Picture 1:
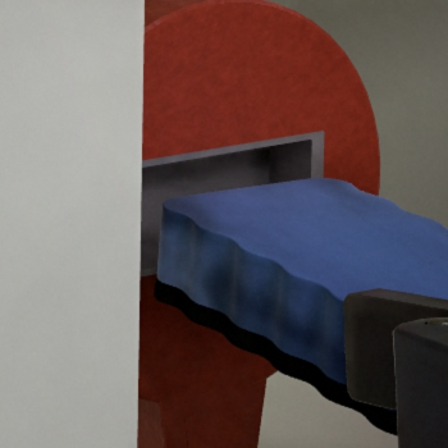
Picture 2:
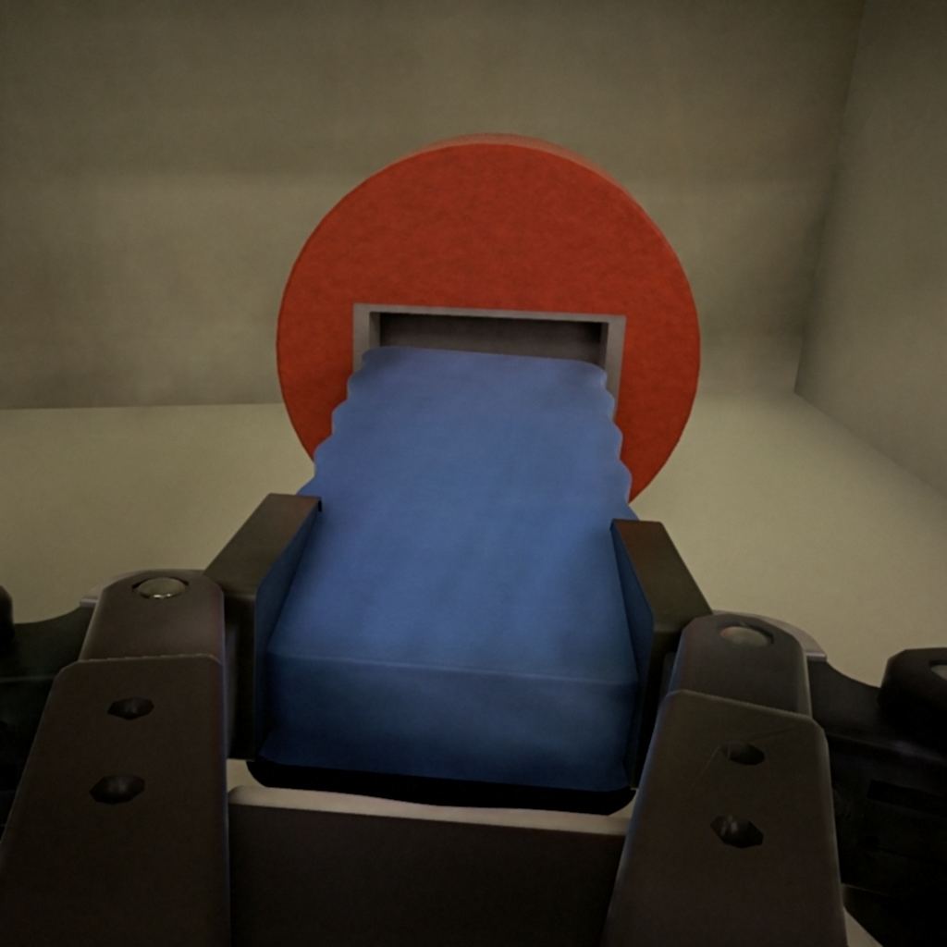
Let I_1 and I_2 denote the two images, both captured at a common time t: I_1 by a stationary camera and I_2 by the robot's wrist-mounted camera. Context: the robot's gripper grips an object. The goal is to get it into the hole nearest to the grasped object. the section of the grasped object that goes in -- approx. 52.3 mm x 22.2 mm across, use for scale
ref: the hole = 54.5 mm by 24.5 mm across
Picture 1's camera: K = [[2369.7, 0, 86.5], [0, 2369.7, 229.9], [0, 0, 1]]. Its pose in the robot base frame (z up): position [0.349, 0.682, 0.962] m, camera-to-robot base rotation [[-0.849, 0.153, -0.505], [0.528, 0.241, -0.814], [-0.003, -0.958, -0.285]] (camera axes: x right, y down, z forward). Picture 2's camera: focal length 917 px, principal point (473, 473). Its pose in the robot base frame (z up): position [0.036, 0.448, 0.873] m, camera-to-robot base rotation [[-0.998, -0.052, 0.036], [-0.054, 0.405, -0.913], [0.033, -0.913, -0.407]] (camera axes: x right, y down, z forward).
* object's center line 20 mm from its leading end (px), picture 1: (288, 258)
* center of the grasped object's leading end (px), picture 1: (236, 232)
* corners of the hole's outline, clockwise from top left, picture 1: (119, 171), (311, 139), (309, 237), (119, 274)
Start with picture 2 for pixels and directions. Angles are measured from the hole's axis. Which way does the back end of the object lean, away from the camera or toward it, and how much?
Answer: Away from the camera, 3.3 degrees.
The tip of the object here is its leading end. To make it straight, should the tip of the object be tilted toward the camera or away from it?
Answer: The tip should be tilted 3.3° away from the camera.
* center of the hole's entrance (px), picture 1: (217, 205)
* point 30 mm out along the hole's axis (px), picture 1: (294, 236)
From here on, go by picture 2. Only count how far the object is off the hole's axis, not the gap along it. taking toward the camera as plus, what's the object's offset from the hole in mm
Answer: -4 mm
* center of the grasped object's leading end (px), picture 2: (480, 398)
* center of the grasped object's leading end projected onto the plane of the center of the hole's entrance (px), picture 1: (214, 223)
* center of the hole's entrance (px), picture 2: (485, 368)
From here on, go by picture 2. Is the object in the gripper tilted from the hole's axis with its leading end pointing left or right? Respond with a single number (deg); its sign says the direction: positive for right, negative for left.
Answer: -0.6
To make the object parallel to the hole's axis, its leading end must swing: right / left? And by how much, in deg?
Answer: 0.6 degrees right
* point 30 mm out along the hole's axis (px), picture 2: (479, 413)
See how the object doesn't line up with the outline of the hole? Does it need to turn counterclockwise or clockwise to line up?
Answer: counterclockwise
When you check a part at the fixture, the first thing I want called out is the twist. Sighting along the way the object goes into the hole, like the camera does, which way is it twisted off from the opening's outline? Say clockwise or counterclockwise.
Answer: clockwise
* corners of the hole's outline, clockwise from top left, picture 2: (367, 311), (609, 322), (599, 424), (369, 412)
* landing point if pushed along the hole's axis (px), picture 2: (481, 385)
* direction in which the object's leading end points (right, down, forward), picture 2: [0.05, -0.46, 0.89]
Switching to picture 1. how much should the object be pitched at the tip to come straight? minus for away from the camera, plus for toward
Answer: -1.8°
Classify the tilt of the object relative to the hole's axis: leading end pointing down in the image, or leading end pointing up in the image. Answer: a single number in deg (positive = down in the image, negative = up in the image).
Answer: -2.9
